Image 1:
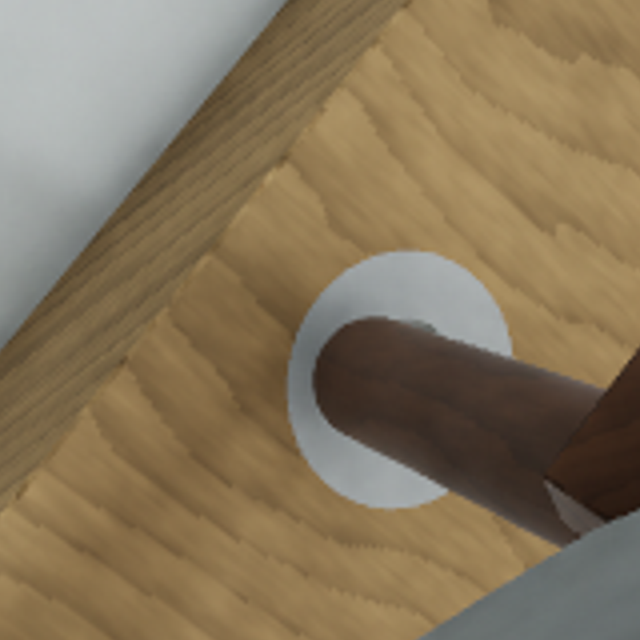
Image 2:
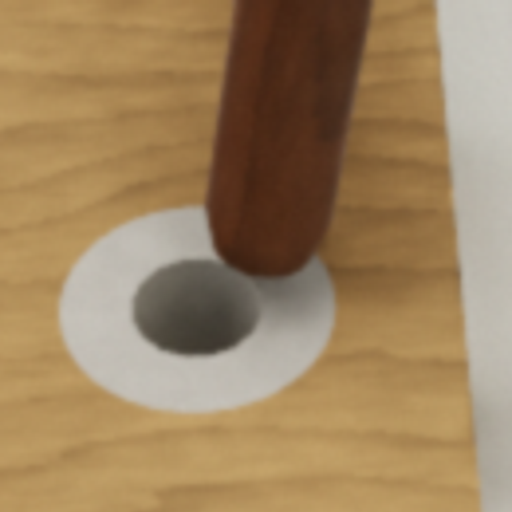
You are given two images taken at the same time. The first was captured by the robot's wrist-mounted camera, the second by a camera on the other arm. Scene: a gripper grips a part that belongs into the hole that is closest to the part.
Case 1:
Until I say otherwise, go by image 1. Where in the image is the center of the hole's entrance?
(403, 379)

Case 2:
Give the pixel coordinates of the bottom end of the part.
(359, 373)

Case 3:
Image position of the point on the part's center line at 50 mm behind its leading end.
(575, 464)

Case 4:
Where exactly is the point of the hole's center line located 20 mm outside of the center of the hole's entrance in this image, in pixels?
(517, 406)

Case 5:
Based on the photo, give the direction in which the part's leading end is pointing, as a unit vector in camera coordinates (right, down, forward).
[-0.37, -0.02, 0.93]

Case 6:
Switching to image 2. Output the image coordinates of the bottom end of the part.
(262, 247)

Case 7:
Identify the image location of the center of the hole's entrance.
(197, 307)

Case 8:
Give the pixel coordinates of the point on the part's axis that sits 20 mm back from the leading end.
(296, 44)

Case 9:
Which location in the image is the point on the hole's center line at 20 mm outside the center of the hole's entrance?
(192, 129)

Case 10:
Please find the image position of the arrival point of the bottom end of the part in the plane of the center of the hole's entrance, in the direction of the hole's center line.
(262, 277)

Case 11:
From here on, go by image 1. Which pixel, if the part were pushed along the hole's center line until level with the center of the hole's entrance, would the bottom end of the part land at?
(341, 368)

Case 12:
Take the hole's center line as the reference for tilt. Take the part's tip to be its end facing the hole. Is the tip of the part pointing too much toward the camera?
No

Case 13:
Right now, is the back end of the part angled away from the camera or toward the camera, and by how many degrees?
Toward the camera, 10 degrees

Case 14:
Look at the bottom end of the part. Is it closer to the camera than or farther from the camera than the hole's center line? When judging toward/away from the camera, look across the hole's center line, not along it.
Closer

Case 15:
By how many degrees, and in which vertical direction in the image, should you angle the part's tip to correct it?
3° down
